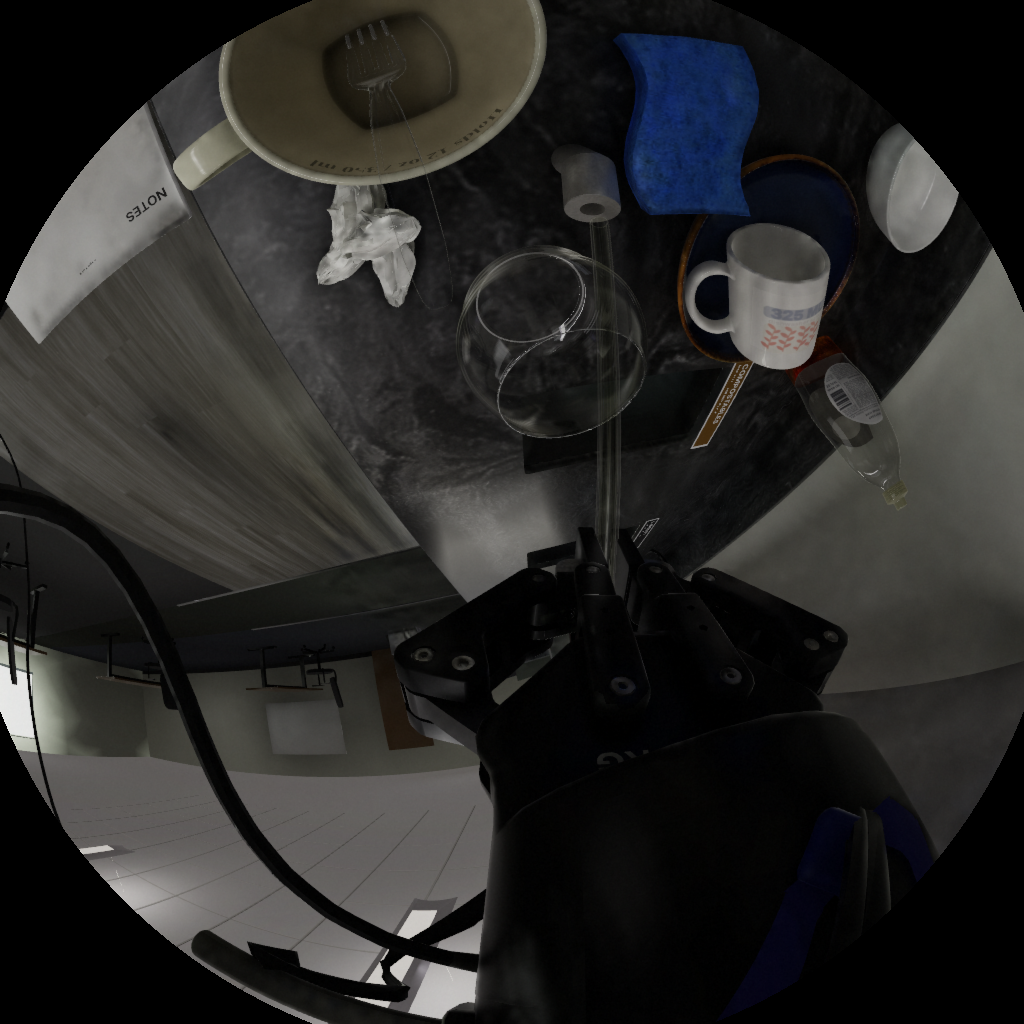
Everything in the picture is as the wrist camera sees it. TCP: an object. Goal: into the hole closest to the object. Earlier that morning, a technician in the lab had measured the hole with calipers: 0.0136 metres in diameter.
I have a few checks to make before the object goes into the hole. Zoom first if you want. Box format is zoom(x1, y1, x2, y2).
zoom(520, 170, 630, 280)
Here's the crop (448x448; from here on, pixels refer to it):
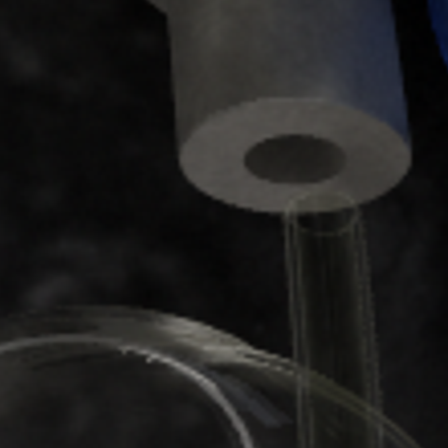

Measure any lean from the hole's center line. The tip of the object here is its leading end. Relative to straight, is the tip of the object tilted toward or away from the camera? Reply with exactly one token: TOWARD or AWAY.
AWAY

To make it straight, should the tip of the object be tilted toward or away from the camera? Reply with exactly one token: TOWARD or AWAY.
TOWARD

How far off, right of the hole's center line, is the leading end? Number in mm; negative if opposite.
3

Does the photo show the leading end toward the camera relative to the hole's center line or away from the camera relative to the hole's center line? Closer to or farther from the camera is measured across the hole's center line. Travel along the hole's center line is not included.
Toward

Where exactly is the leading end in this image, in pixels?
(322, 212)

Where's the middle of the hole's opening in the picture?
(295, 160)

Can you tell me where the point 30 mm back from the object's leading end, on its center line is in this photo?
(337, 383)

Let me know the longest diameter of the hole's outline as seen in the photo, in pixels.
103 px

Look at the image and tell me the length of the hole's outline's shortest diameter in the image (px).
50 px

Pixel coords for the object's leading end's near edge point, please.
(320, 186)

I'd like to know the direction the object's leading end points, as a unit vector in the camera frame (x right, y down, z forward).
[0.03, -1.00, -0.02]

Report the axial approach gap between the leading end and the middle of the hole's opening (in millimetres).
10 mm

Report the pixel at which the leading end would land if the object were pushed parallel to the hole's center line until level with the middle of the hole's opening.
(316, 151)
